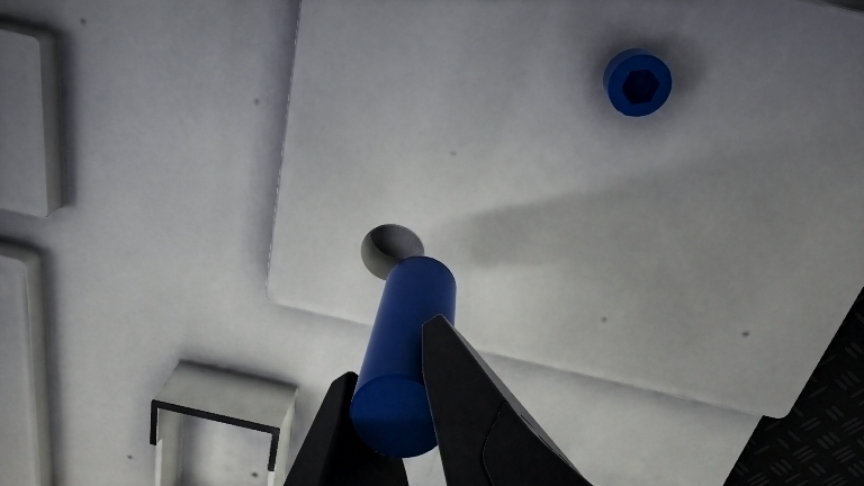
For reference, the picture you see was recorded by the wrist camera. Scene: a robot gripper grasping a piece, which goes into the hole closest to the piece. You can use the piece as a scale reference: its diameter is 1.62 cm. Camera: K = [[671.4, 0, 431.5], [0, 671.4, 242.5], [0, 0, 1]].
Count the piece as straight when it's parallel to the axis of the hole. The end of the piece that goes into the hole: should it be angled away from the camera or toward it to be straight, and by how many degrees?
Toward the camera, 4.7°
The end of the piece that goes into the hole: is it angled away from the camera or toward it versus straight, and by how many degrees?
Away from the camera, 4.7°
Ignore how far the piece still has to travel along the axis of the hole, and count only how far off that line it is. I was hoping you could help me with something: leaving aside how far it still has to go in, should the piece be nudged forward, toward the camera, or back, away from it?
back
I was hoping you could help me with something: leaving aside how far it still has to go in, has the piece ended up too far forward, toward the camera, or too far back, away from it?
forward
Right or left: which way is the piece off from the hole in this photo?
It's off to the right.
